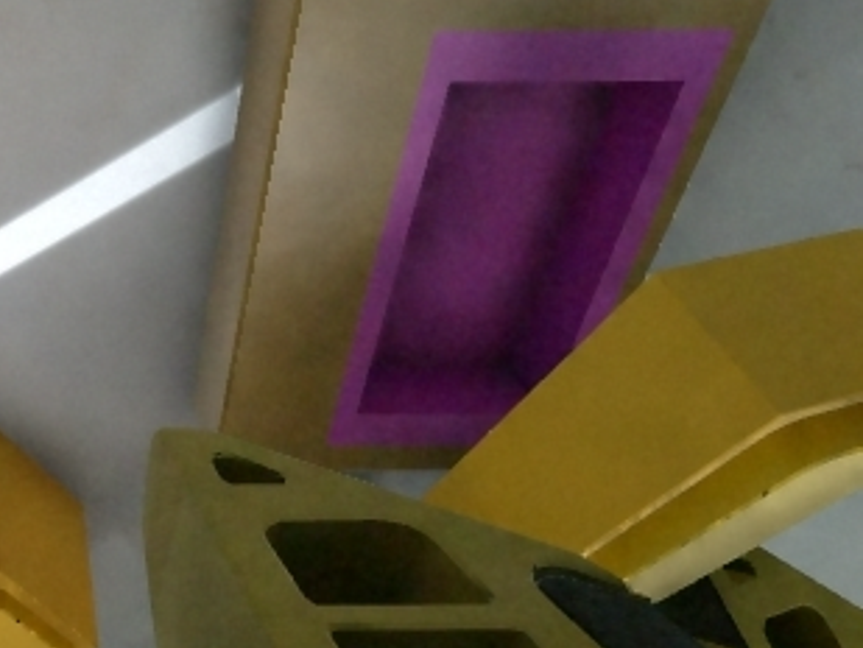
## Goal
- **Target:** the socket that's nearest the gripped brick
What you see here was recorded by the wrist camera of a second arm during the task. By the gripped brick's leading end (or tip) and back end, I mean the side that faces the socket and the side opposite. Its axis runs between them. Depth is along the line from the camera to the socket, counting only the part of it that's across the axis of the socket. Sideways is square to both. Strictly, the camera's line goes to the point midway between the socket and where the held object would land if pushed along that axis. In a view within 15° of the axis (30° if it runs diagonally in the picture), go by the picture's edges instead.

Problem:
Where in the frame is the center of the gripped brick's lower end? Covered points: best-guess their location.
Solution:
(598, 391)
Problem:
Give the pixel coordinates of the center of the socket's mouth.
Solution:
(501, 266)
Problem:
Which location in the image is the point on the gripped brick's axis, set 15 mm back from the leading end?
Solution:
(672, 485)
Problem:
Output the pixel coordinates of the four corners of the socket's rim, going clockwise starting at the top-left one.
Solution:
(449, 81), (685, 80), (543, 414), (356, 414)
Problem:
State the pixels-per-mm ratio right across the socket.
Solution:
6.5
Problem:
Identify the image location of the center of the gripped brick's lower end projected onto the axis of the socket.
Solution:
(597, 389)
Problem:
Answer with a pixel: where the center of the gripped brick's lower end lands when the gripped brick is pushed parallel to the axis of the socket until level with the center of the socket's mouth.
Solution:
(503, 268)
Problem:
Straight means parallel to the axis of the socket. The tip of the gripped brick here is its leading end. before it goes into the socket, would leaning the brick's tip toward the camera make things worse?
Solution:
yes
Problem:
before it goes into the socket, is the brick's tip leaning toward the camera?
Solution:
yes
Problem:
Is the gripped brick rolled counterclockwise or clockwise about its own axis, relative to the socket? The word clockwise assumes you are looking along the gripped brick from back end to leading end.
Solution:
Clockwise
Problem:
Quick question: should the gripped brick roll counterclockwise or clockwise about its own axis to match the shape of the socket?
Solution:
Counterclockwise
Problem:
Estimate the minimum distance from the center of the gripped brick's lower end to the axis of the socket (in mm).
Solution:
0.4
